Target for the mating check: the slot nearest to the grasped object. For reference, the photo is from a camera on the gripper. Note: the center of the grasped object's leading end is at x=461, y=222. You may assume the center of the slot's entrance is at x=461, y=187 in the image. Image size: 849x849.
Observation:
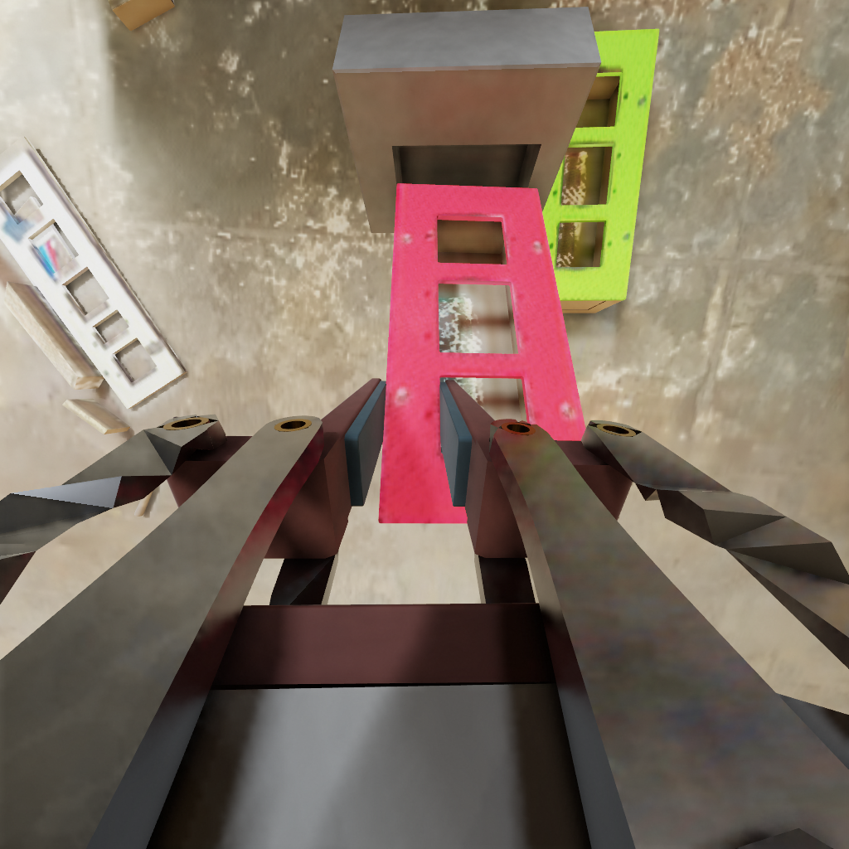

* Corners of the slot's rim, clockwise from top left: x=391, y=145, x=541, y=143, x=517, y=221, x=400, y=221
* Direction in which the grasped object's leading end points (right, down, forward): [0.00, -0.95, 0.30]
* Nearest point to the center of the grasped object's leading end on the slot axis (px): x=461, y=208
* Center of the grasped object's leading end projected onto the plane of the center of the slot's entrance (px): x=462, y=202
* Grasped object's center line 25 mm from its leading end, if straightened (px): x=461, y=252
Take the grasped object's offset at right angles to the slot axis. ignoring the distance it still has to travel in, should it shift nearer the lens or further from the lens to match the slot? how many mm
nearer the lens, 8 mm
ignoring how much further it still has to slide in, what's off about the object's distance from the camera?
it's too far
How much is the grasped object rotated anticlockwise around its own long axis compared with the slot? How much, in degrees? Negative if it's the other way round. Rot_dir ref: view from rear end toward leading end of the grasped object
-3
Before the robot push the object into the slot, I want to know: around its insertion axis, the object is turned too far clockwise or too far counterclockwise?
Too far clockwise
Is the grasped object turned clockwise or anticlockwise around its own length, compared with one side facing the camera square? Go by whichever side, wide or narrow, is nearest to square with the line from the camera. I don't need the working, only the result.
Clockwise
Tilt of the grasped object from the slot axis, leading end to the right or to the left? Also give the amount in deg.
2° left
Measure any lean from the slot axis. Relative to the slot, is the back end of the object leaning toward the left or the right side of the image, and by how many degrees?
Toward the right side, 2 degrees
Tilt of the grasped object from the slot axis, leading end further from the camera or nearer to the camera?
Further
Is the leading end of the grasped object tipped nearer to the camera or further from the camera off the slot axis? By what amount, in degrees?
2° further
